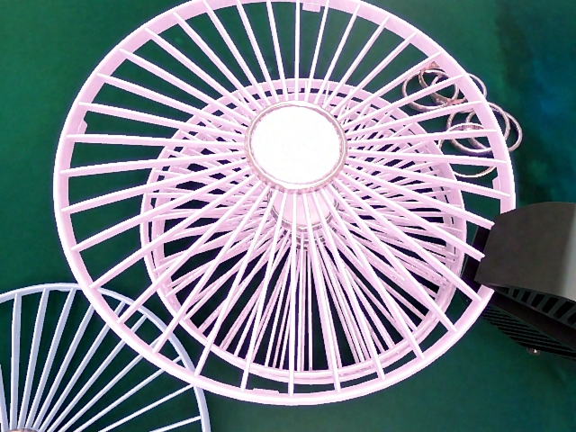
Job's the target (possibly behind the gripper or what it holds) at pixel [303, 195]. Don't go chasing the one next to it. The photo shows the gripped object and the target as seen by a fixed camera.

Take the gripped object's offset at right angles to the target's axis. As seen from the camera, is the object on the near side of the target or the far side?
near
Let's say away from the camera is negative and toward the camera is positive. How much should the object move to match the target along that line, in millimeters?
-4.6 mm
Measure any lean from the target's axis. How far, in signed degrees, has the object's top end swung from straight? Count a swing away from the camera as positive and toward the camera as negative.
-3°
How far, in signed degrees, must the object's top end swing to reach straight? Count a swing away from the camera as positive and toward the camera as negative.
+3°
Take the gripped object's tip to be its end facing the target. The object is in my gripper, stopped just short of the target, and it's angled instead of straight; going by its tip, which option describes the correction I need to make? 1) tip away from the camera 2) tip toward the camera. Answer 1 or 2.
2
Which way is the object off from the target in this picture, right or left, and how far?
Left, 4.9 mm
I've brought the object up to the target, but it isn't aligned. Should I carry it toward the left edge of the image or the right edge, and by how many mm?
The right edge, 4.9 mm
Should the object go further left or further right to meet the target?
right
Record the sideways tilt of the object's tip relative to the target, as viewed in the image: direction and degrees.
Left, 4°
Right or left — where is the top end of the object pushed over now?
It is pushed over to the right.
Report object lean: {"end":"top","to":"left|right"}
{"end":"top","to":"right"}
